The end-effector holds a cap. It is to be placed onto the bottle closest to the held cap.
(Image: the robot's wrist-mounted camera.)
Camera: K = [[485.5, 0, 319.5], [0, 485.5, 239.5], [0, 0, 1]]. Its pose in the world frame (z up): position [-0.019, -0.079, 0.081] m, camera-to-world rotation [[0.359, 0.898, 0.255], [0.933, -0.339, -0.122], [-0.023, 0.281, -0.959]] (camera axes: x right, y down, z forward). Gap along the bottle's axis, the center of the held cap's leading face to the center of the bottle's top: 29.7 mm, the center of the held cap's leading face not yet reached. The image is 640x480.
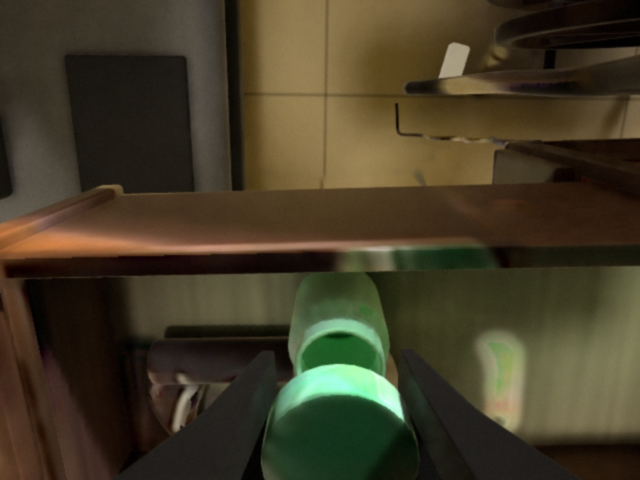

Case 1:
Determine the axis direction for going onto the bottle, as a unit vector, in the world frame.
[0.00, 0.00, -1.00]
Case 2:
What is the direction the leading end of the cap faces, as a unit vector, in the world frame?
[0.01, -0.01, -1.00]
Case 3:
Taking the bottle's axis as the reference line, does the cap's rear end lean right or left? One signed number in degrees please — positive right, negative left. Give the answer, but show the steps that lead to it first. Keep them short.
Leading end at (338, 426)
10 mm back along its center line: (339, 460)
If it were straight, that would be at (339, 461)
The difference has a component of 0.6 px right
At about 5.35 px/mm, that's 0.6 / 5.35 = 0.1 mm
Its rear end leans asin(0.1 / 10) = 1° that way, so its leading end points left
Answer: +1
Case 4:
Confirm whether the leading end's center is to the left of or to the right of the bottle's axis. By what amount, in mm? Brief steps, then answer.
Leading end at (338, 426), bottle at (339, 370)
Gap along the axis ≈ 29.7 mm
Pushed straight on, it lands at (337, 353)
Its miss has a component of 2.0 px left
Scale that way ≈ 3.75 px/mm
Offset = 2.0 / 3.75 = 0.5 mm
Answer: Left, 0.5 mm
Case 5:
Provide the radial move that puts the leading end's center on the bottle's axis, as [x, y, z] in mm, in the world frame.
[5.0, -1.2, 0.0]
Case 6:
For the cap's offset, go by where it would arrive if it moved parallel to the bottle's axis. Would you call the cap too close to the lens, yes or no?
Yes
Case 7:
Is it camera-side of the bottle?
Yes.
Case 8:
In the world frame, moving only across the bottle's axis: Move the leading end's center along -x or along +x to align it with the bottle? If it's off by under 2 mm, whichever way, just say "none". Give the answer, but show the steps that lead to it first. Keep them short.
Move right ≈ 0.5 mm, along [0.33, 0.94, 0.00]
Move to the far side ≈ 5.1 mm, along [0.94, -0.33, 0.00]
x: 0.5 × 0.33 + 5.1 × 0.94 = 5.0 mm
Answer: +x
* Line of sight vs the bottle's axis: 31°
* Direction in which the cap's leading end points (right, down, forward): [0.01, -0.27, 0.96]
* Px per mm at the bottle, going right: 3.7
